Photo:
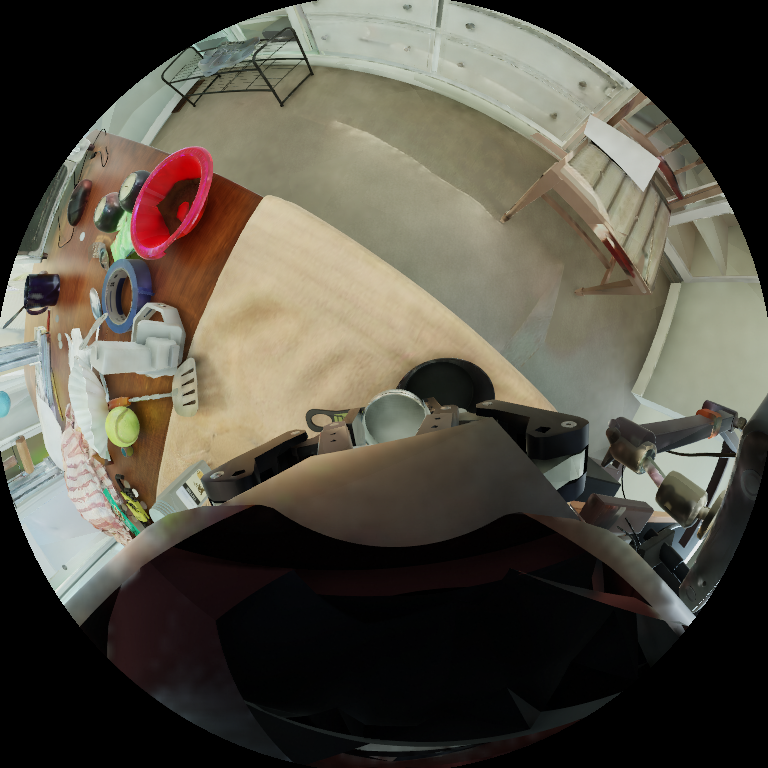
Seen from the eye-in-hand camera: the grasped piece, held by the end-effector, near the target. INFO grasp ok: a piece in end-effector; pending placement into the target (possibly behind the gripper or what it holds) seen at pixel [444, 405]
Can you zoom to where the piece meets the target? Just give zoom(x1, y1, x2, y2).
zoom(270, 280, 560, 570)
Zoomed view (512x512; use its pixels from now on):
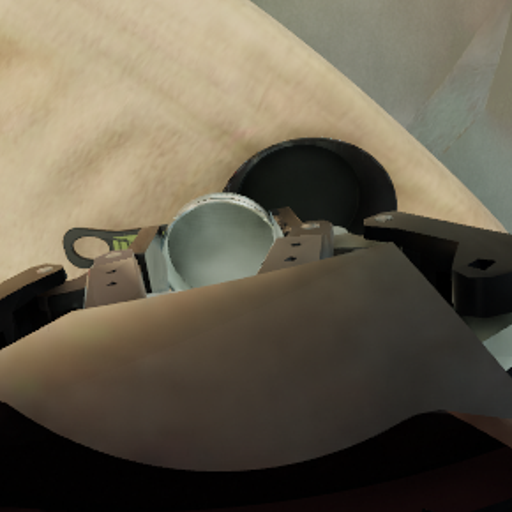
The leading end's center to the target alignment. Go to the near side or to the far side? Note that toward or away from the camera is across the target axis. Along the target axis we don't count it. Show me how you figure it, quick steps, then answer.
Leading end at (222, 246), target at (308, 222)
Gap along the axis ≈ 52.7 mm
Pushed straight in, it lands at (224, 207)
Its miss has a component of 36.1 px to the near side
Scale that way ≈ 2.0 px/mm
Offset = 36.1 / 2.0 = 18.0 mm
So: Far side
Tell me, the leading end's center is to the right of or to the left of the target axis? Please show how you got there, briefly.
Leading end at (222, 246), target at (308, 222)
Gap along the axis ≈ 52.7 mm
Pushed straight in, it lands at (224, 207)
Its miss has a component of 77.5 px left
Scale that way ≈ 2.09 px/mm
Offset = 77.5 / 2.09 = 37.1 mm
So: Left
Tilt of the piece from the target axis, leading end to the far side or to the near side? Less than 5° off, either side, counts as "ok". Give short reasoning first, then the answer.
Leading end at (222, 246)
10 mm back along its center line: (222, 257)
If it were straight, that would be at (222, 256)
The difference has a component of 0.7 px to the far side
At about 2.67 px/mm, that's 0.7 / 2.67 = 0.3 mm
Its tail end leans asin(0.3 / 10) = 2° that way, so its leading end points to the near side
So: ok
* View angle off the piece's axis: 22°
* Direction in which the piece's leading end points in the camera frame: [0.06, -0.25, 0.97]
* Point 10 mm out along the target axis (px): (311, 228)
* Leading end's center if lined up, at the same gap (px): (329, 264)
